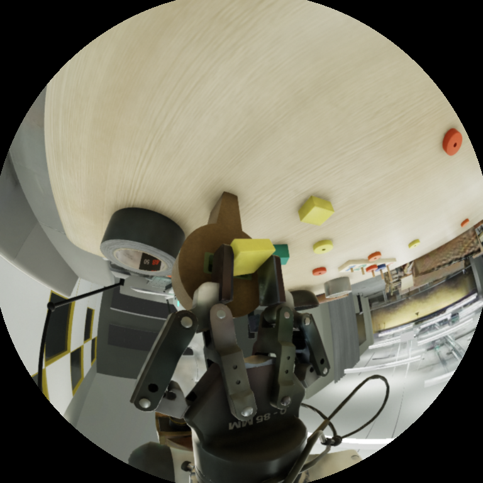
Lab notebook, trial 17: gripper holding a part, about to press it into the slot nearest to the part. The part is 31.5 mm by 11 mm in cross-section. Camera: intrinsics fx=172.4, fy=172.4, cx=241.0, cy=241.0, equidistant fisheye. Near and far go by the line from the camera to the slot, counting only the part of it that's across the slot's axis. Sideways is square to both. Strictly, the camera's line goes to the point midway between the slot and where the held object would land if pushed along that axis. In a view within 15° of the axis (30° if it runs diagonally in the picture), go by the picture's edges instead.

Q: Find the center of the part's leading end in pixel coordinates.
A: (235, 269)
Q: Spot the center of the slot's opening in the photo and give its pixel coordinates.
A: (229, 266)
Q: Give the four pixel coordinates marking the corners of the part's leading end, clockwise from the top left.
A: (215, 265), (248, 262), (253, 273), (220, 278)
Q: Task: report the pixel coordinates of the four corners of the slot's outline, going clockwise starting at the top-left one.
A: (209, 254), (247, 262), (247, 278), (208, 271)
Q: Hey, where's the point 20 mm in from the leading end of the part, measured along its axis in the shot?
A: (248, 255)
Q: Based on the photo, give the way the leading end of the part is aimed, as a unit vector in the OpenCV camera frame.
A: [-0.46, 0.63, 0.63]
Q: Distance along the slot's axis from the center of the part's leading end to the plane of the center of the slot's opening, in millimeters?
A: 4.9 mm
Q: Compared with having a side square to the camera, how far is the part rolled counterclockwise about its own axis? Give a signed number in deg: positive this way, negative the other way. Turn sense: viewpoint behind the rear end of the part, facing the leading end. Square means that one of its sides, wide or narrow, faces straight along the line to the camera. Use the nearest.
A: -34
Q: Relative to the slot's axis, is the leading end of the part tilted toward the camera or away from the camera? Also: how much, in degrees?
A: 8° toward
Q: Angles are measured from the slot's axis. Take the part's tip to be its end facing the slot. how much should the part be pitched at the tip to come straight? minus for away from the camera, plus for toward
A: -8°
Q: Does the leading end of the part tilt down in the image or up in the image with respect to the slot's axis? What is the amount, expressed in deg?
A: 11° down
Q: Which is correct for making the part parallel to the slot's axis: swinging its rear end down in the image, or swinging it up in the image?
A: Down
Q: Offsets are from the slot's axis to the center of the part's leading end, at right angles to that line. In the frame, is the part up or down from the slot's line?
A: It's down from the line in the frame.
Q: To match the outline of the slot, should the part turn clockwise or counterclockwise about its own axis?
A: Clockwise
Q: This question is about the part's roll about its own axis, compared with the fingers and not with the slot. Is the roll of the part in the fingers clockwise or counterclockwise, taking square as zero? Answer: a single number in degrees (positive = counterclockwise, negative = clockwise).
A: +18
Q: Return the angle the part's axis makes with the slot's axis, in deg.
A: 13
